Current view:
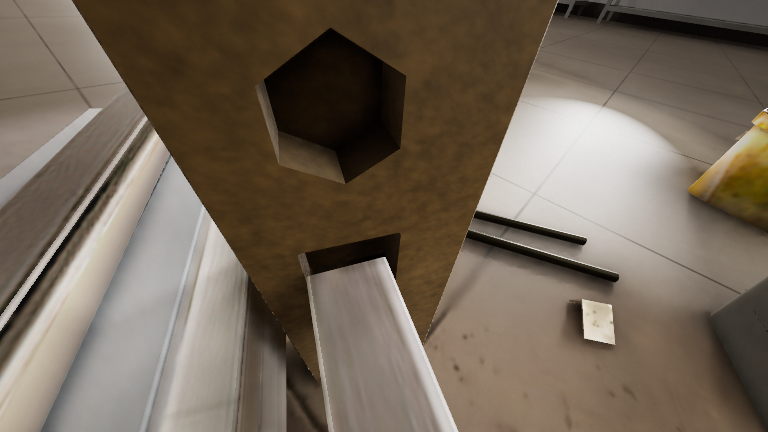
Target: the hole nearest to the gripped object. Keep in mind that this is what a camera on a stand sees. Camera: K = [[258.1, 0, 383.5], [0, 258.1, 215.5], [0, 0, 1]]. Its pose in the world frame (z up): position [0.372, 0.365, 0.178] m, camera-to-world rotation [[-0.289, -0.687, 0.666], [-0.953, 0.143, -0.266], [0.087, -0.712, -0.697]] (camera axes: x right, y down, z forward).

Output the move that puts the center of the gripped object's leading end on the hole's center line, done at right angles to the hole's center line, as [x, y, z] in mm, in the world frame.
[0.0, -1.8, 5.4]
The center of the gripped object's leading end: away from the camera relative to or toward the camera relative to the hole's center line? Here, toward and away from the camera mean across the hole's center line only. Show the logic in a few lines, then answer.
Leading end at (349, 286), hole at (354, 270)
Gap along the axis ≈ 1.8 mm
Pushed straight in, it lands at (348, 281)
Its miss has a component of 8.6 px away from the camera
Scale that way ≈ 1.68 px/mm
Offset = 8.6 / 1.68 = 5.1 mm
So: away
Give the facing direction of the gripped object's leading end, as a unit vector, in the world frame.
[1.00, 0.04, 0.00]
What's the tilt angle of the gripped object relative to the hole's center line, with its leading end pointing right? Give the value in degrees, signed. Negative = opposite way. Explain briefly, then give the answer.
Leading end at (349, 286)
20 mm back along its center line: (367, 350)
If it were straight, that would be at (364, 351)
The difference has a component of 2.7 px right
At about 3.82 px/mm, that's 2.7 / 3.82 = 0.7 mm
Its back end leans asin(0.7 / 20) = 2° that way, so its leading end points left
So: -2
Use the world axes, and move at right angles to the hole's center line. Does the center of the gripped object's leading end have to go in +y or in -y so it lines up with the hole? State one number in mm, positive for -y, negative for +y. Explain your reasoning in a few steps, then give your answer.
Move right ≈ 2.5 mm, along [0.00, -0.99, 0.13]
Move away from the camera ≈ -5.1 mm, along [0.00, -0.13, -0.99]
y: 2.5 × -0.99 + -5.1 × -0.13 = -1.8 mm
So: +1.8
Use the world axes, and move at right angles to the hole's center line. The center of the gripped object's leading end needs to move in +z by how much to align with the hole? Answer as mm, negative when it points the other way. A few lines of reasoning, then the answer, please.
Move right ≈ 2.5 mm, along [0.00, -0.99, 0.13]
Move away from the camera ≈ -5.1 mm, along [0.00, -0.13, -0.99]
z: 2.5 × 0.13 + -5.1 × -0.99 = 5.4 mm
So: +5.4
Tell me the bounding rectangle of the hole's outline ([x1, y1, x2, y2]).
[296, 232, 401, 303]
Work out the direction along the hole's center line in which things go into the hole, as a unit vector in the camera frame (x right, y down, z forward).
[-0.29, -0.69, 0.67]
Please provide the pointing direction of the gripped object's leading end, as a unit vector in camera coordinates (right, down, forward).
[-0.32, -0.68, 0.66]
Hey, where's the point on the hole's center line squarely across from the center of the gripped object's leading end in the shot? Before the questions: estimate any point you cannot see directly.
(355, 275)
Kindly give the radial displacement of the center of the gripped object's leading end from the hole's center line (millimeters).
5.7 mm
